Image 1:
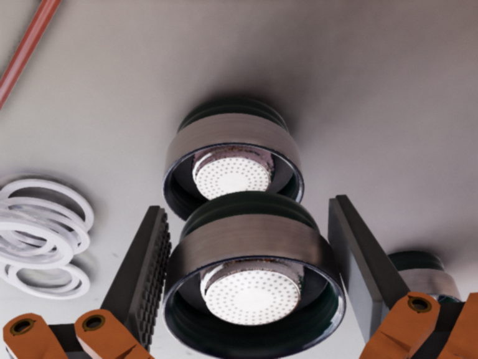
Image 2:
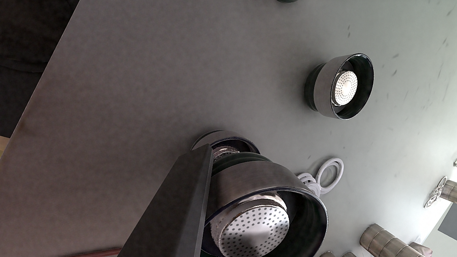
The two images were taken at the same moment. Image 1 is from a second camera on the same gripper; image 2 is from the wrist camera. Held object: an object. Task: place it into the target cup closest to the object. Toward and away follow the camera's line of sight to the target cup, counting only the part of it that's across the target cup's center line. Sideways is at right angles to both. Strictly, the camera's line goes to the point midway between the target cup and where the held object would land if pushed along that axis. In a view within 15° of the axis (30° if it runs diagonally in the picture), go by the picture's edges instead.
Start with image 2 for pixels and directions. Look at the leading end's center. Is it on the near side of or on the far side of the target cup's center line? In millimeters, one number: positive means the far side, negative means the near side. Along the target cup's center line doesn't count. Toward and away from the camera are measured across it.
-7
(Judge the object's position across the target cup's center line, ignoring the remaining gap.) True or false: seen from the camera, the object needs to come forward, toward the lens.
False
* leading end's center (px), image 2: (238, 191)
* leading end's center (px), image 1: (249, 240)
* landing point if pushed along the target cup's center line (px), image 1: (247, 191)
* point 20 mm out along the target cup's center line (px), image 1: (233, 228)
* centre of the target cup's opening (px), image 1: (233, 193)
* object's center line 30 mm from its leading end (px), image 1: (253, 299)
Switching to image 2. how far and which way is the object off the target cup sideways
1 mm left
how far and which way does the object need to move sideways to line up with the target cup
1 mm right
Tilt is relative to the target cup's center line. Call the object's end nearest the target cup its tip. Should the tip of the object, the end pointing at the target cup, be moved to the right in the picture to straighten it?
No
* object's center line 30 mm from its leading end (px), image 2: (255, 235)
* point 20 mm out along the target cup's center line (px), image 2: (239, 188)
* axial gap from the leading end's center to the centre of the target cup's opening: 28 mm
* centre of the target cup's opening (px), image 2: (229, 174)
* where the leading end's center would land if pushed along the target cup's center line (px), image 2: (224, 170)
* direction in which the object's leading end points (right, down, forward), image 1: [-0.03, -0.64, 0.77]
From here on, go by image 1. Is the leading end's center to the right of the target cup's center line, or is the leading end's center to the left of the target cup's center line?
right
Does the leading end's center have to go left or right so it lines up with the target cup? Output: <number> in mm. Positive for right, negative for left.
-7
